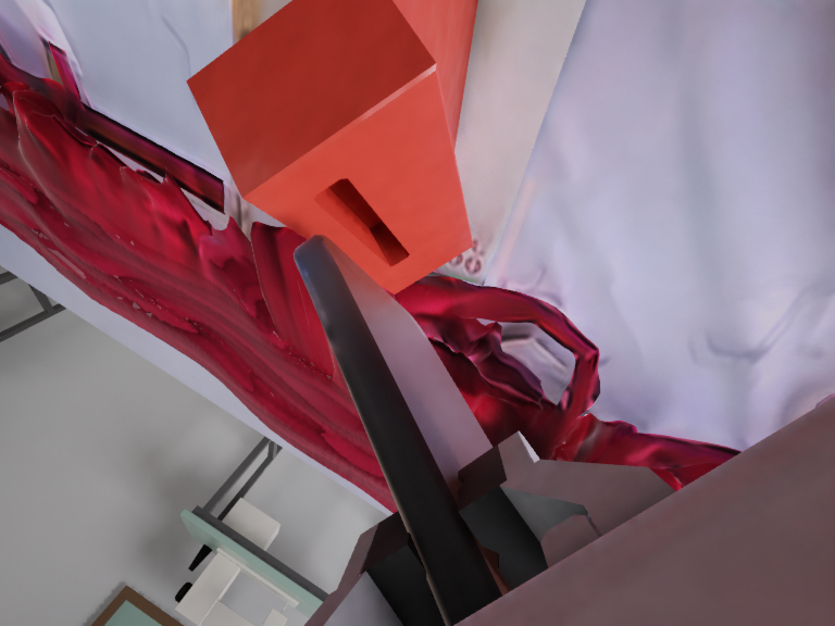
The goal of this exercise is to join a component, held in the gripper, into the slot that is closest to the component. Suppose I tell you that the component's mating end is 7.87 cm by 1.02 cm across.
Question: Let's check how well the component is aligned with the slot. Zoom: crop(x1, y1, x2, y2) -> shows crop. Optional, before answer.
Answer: crop(90, 110, 480, 500)
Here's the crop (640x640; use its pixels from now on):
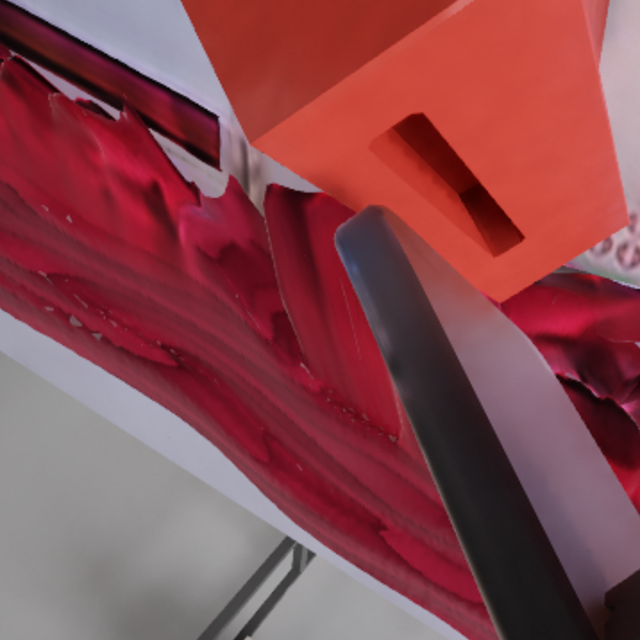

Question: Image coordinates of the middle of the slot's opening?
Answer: (467, 204)

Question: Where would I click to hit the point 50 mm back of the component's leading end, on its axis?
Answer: (554, 477)

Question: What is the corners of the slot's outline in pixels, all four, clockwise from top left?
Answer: (363, 145), (419, 108), (527, 238), (494, 259)

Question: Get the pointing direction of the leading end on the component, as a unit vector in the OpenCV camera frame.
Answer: [-0.46, -0.73, 0.51]

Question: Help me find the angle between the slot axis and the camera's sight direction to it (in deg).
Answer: 64°

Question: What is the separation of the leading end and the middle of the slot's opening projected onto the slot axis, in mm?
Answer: 18 mm

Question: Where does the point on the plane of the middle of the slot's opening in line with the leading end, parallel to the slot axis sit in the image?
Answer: (416, 227)

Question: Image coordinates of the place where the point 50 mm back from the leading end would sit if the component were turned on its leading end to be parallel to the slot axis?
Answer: (557, 489)

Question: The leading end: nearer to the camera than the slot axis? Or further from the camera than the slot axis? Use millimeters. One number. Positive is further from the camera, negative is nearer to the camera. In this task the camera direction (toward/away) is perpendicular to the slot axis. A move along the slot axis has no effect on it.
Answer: -2

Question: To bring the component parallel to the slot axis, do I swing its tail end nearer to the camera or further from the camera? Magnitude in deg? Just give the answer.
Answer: further, 18°

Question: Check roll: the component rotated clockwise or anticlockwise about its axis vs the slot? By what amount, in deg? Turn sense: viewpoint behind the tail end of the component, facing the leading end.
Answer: anticlockwise, 1°
